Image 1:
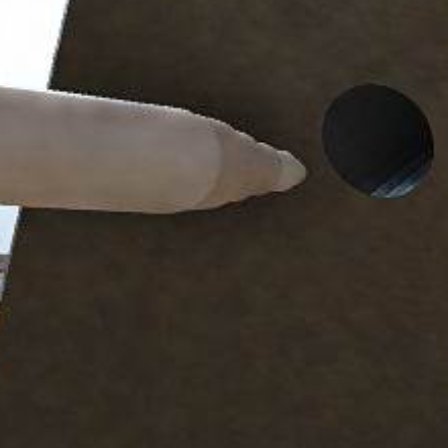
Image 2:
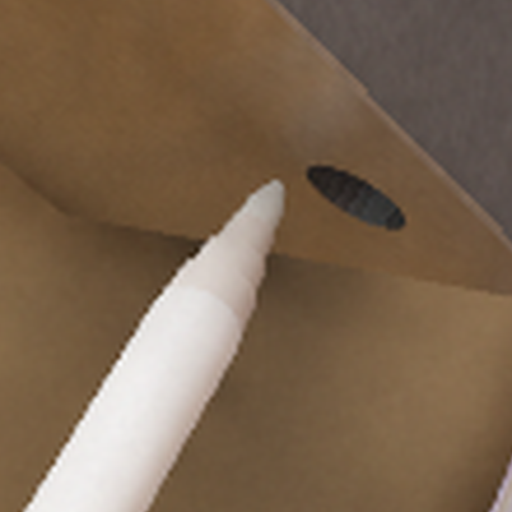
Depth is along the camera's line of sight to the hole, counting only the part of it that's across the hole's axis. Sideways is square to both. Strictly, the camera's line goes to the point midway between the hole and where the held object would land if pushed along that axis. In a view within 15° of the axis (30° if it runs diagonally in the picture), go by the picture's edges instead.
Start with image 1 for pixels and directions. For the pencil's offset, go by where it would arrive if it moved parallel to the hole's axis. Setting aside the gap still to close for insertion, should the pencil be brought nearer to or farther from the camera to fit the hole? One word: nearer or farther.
nearer

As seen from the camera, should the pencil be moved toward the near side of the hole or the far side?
near

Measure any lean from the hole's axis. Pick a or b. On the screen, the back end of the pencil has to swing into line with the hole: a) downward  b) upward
a

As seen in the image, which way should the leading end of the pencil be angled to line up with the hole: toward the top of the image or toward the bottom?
top
